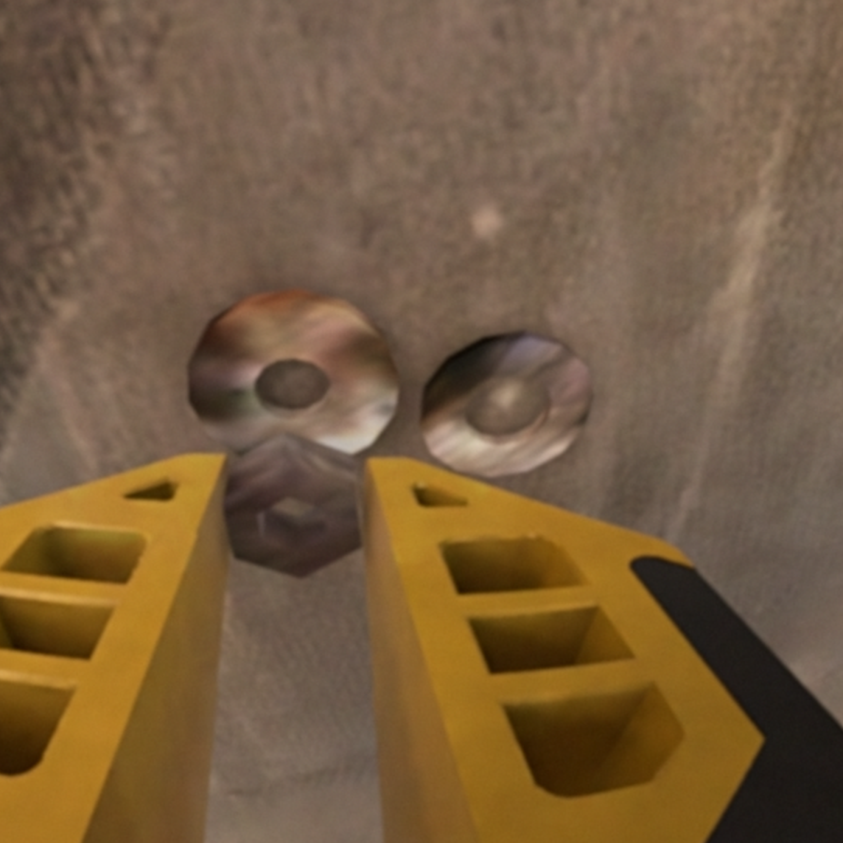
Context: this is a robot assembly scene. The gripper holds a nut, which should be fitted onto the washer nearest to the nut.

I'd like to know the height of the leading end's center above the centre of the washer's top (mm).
19.6
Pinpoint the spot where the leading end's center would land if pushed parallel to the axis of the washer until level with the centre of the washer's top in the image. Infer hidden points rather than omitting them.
(293, 392)
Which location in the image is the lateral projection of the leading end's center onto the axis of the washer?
(293, 486)
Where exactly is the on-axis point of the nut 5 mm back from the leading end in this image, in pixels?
(293, 515)
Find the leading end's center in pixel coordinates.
(293, 489)
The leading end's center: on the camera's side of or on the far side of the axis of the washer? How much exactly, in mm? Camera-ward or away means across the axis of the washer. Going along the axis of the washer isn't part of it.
0.4 mm to the far side
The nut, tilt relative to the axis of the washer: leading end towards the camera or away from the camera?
away
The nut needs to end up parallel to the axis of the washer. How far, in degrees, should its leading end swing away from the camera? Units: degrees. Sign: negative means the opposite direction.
-5.0
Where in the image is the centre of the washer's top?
(292, 389)
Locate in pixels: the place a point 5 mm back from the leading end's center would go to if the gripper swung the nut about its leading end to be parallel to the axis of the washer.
(293, 518)
